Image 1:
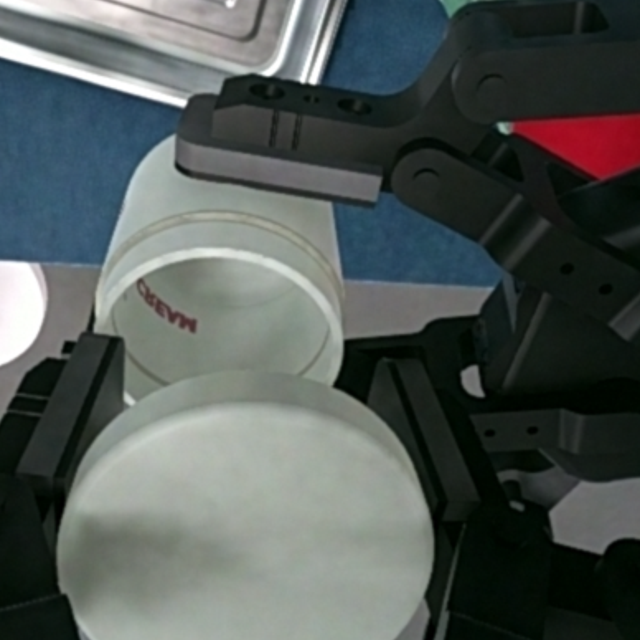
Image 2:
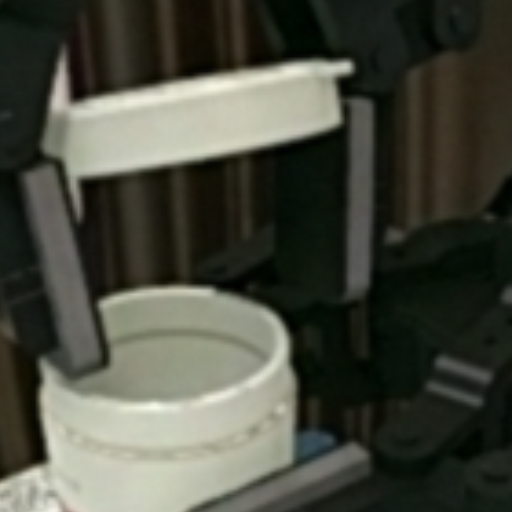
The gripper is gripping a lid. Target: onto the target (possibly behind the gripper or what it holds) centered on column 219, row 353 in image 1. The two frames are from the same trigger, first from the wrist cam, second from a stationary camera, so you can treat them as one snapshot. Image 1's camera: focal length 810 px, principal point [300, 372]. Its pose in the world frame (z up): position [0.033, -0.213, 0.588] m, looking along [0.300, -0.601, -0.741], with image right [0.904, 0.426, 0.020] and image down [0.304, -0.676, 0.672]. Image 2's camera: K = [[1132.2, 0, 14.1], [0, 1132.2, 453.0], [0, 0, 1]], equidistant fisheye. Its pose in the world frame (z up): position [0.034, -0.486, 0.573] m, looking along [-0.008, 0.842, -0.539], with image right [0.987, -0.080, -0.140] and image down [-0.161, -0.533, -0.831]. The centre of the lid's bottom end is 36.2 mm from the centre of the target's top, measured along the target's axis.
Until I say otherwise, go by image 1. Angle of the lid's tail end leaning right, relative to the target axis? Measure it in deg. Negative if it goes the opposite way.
2
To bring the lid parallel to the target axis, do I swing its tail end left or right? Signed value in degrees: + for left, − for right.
2
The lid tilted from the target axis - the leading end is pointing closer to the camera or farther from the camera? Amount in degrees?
Farther, 15°
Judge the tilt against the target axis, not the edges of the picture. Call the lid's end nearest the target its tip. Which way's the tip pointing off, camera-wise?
Away from the camera.
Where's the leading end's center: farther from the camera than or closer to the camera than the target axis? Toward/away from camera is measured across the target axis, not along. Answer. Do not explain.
Farther
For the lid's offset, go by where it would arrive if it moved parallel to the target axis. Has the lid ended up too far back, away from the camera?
Yes
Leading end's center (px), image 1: [247, 524]
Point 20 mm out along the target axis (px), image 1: [212, 433]
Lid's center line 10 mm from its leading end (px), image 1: [248, 569]
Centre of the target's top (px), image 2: [163, 341]
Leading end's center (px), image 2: [186, 147]
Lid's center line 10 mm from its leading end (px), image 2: [174, 89]
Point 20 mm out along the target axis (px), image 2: [154, 240]
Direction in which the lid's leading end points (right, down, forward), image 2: [0.22, 0.93, 0.31]
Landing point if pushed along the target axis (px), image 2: [200, 336]
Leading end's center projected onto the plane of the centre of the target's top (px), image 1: [253, 365]
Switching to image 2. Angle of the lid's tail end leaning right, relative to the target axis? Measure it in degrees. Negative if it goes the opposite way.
-6
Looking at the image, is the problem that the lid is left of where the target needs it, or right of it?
It's right of it.
